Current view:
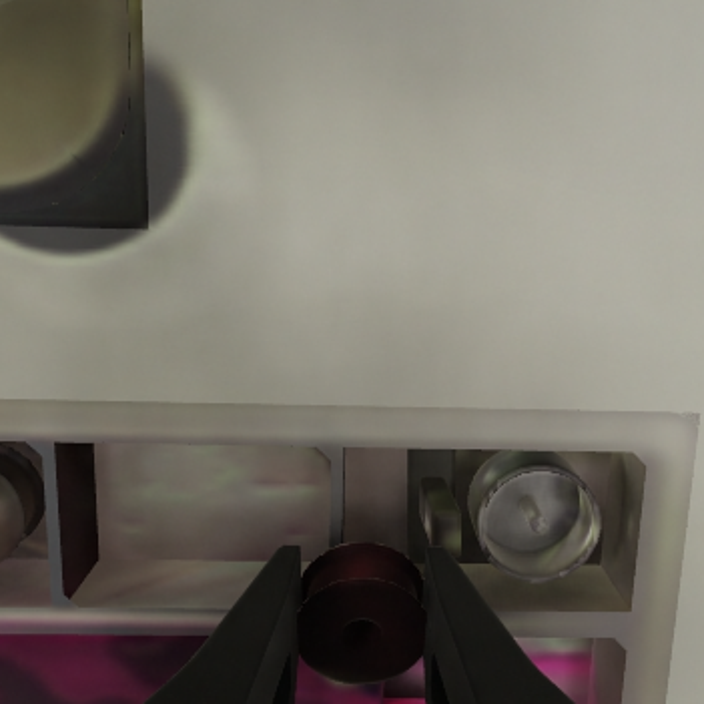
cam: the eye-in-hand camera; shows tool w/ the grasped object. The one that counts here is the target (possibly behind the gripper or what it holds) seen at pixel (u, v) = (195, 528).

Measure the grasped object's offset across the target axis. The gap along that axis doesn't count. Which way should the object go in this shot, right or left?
It should go left.
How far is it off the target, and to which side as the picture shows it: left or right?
28.8 mm to the right
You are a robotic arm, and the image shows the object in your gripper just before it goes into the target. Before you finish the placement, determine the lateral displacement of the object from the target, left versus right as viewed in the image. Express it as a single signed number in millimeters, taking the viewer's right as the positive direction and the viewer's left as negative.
+28.8 mm
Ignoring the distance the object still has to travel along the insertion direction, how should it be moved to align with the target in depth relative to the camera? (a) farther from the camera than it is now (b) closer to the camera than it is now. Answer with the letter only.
b
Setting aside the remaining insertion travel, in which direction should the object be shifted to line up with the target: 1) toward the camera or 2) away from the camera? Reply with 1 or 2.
1
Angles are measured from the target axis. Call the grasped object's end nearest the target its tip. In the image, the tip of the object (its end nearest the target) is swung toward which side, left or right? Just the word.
left
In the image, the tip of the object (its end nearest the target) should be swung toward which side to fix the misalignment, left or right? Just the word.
right
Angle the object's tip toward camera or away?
away
